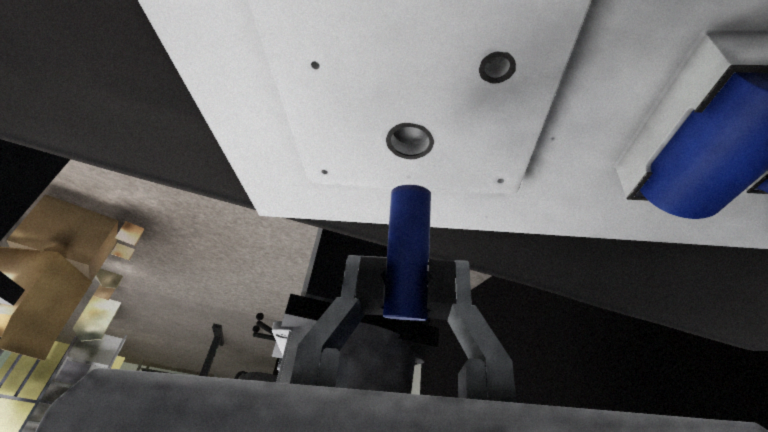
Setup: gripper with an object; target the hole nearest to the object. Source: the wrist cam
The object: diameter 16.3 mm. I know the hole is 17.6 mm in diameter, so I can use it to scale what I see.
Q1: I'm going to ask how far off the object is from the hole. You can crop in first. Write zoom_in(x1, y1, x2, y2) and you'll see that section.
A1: zoom_in(260, 92, 600, 432)
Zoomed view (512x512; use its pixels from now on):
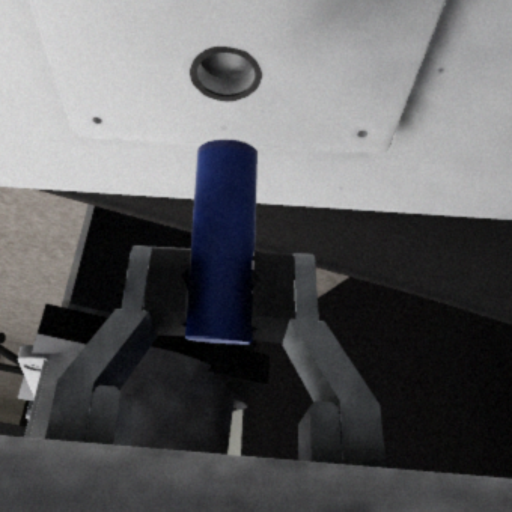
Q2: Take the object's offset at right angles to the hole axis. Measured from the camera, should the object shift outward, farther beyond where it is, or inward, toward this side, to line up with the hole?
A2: Outward
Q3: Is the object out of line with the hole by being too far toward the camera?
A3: Yes
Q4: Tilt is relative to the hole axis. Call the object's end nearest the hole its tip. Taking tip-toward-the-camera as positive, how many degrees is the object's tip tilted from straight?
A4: 17 degrees
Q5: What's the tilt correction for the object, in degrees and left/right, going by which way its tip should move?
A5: 3° right
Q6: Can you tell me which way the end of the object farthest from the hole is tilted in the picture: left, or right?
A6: Right
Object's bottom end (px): (227, 150)
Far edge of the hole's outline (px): (223, 96)
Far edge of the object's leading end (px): (225, 161)
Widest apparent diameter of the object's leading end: 60 px
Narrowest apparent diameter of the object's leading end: 23 px
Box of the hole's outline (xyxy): [197, 52, 255, 96]
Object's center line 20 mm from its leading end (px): (224, 222)
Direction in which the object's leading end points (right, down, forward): [0.07, -0.94, 0.32]
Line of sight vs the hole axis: 43°
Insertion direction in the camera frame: [0.11, -0.81, 0.58]
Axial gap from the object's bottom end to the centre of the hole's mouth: 30.7 mm
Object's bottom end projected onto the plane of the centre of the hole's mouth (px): (234, 73)
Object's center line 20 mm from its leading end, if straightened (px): (221, 212)
